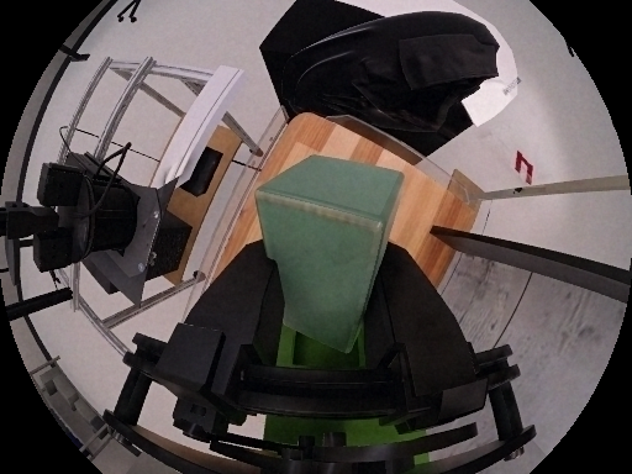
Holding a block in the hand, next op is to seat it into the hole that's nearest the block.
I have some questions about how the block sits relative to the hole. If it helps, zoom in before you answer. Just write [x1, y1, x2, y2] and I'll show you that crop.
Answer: [180, 110, 450, 380]
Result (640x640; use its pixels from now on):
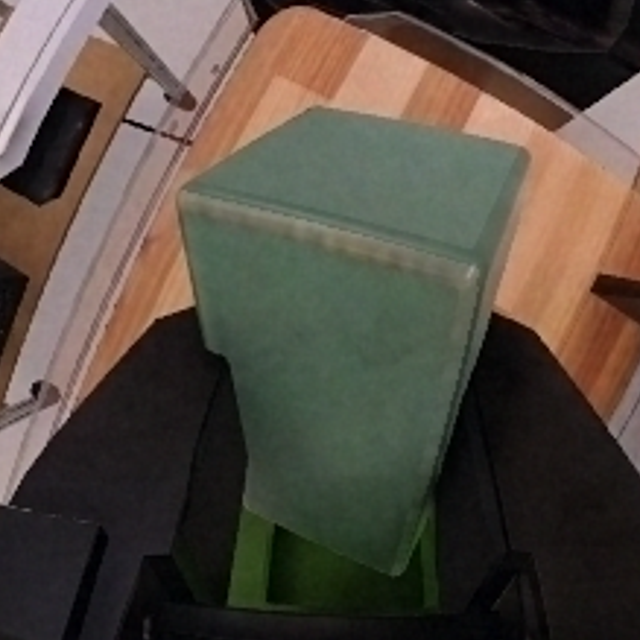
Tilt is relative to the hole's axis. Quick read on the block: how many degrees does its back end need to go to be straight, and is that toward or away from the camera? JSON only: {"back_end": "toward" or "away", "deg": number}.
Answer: {"back_end": "away", "deg": 3}
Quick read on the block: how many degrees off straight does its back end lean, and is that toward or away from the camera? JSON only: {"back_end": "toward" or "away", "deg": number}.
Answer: {"back_end": "toward", "deg": 3}
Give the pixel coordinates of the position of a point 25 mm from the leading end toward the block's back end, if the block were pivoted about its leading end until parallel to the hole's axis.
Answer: [364, 389]
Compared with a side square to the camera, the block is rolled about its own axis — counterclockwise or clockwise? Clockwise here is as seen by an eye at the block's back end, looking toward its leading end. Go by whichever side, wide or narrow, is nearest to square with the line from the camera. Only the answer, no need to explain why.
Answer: Clockwise
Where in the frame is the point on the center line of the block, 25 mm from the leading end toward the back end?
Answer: [361, 395]
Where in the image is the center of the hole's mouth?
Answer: [349, 533]
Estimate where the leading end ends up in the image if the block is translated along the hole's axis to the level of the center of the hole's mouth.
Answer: [348, 532]
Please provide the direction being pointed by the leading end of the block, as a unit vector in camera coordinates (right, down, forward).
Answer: [0.01, 0.78, 0.63]
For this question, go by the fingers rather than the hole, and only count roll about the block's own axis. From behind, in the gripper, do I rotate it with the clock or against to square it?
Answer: against
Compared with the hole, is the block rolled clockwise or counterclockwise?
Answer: Clockwise
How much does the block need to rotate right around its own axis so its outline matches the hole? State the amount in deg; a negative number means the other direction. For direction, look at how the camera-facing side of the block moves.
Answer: 25
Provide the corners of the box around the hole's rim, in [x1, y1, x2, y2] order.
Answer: [259, 466, 436, 606]
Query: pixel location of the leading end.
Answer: [354, 483]
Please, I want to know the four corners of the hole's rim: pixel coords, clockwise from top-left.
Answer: [275, 466], [423, 471], [436, 606], [259, 602]
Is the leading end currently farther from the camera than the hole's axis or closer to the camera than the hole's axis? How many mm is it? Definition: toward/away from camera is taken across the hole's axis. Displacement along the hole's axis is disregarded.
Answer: 0 mm
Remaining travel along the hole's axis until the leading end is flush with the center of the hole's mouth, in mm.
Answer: 19 mm
